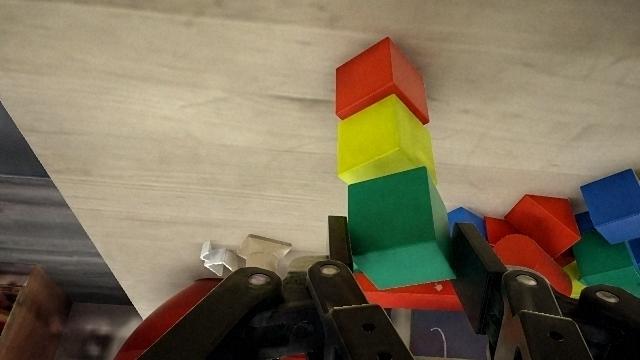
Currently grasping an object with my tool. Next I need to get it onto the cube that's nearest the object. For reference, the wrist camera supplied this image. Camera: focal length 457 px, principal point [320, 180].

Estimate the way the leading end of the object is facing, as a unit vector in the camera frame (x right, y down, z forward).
[0.03, -0.81, 0.59]

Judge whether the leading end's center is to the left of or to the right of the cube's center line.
right

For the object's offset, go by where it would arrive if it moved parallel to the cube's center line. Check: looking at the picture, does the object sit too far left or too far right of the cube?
Too far right

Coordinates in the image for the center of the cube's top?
[388, 181]

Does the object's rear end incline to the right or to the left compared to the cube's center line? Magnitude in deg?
0°

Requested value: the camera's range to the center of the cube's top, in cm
18.5 cm

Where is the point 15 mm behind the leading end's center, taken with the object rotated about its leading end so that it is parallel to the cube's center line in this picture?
[401, 231]

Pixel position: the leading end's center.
[398, 196]

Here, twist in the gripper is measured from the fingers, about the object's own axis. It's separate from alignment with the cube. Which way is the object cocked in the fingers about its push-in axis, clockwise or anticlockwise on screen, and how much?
anticlockwise, 28°

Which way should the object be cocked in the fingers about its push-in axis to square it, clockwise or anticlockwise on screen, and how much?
clockwise, 28°

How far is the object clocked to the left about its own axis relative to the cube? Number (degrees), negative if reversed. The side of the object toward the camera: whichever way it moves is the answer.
-14

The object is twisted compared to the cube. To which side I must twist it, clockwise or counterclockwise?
Counterclockwise

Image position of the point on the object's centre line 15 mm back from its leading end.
[401, 231]

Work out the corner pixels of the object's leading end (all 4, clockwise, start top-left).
[346, 184], [425, 164], [446, 207], [375, 222]

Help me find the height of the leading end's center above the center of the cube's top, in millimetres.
11.5

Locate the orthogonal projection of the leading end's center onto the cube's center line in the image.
[389, 205]

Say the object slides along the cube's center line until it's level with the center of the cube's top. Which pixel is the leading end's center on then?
[396, 171]

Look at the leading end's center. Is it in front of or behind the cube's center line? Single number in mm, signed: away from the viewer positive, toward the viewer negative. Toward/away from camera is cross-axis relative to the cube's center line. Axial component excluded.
-6.3
